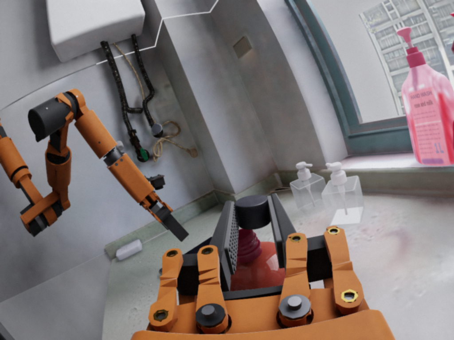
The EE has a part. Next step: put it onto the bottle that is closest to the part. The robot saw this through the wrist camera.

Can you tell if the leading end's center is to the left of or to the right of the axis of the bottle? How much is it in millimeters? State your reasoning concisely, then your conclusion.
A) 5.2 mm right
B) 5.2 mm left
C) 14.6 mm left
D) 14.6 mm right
Leading end at (254, 222), bottle at (240, 234)
Gap along the axis ≈ 9.1 mm
Pushed straight on, it lands at (258, 231)
Its miss has a component of 18.0 px to the right
Scale that way ≈ 1.23 px/mm
Offset = 18.0 / 1.23 = 14.6 mm
So: D

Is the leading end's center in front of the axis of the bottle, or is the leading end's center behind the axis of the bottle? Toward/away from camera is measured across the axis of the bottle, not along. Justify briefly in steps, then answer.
Leading end at (254, 222), bottle at (240, 234)
Gap along the axis ≈ 9.1 mm
Pushed straight on, it lands at (258, 231)
Its miss has a component of 4.4 px toward the viewer
Scale that way ≈ 0.54 px/mm
Offset = 4.4 / 0.54 = 8.1 mm
So: In front

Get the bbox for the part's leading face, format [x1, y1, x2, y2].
[238, 215, 271, 229]

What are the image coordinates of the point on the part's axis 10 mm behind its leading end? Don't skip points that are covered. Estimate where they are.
(252, 210)

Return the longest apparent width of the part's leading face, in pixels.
33

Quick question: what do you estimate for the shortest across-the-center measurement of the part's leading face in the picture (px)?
14

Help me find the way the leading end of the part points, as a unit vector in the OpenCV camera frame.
[0.19, 0.97, 0.18]

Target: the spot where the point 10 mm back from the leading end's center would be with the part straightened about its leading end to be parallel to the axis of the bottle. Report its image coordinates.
(250, 211)

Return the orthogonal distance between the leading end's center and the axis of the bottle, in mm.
16.8
